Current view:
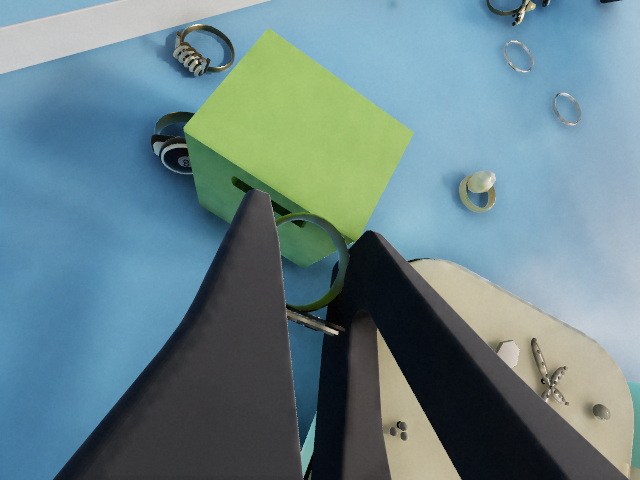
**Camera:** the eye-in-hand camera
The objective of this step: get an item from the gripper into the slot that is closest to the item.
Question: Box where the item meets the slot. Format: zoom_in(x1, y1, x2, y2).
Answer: zoom_in(170, 90, 560, 480)
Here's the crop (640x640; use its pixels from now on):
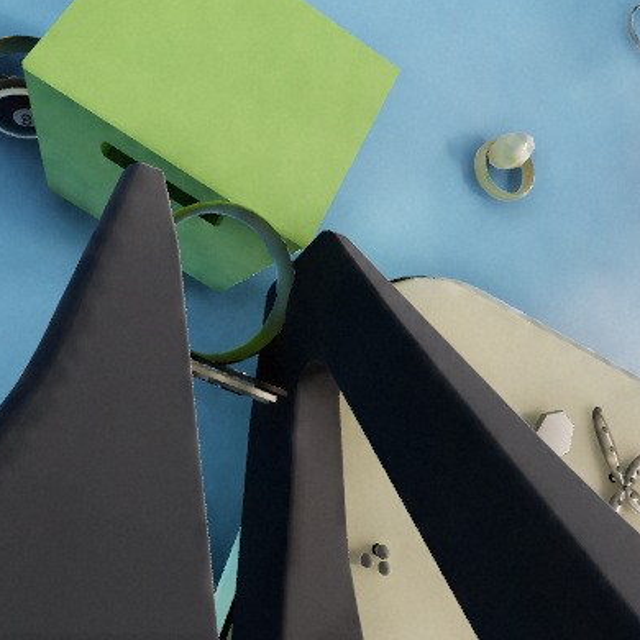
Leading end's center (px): x=247, y=209
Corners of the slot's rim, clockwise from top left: x=101, y=138, x=227, y=218, x=217, y=228, x=100, y=153
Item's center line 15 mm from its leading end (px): x=201, y=321
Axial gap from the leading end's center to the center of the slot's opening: 1 mm
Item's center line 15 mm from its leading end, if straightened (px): x=186, y=313
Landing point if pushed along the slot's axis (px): x=252, y=200

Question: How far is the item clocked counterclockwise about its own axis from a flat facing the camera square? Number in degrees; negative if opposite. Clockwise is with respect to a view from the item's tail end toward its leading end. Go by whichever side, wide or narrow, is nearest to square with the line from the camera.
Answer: -17

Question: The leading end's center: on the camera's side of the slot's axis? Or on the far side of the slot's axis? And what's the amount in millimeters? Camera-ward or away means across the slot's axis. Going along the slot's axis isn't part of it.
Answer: Camera's side, 13 mm

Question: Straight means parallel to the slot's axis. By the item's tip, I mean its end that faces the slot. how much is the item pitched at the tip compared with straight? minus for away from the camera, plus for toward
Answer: +5°

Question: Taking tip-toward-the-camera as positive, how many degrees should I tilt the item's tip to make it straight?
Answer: -5 degrees

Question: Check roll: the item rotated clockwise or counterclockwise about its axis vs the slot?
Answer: Clockwise
